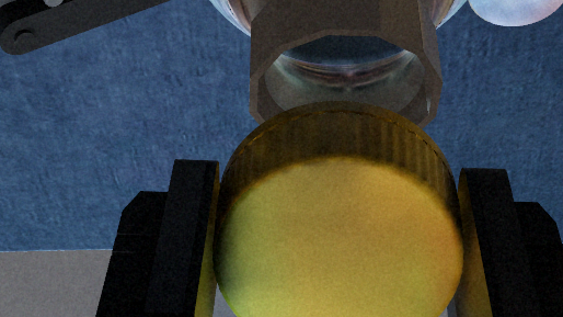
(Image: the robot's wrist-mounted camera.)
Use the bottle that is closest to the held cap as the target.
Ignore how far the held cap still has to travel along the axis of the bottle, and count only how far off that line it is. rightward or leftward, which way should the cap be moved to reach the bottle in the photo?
rightward
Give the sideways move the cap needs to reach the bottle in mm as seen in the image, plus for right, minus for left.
+2.2 mm
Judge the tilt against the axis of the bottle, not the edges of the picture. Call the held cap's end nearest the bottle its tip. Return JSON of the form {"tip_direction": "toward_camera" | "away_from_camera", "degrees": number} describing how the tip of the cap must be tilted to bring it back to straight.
{"tip_direction": "toward_camera", "degrees": 20}
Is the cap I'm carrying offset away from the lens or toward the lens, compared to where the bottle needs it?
It's offset away from the lens.
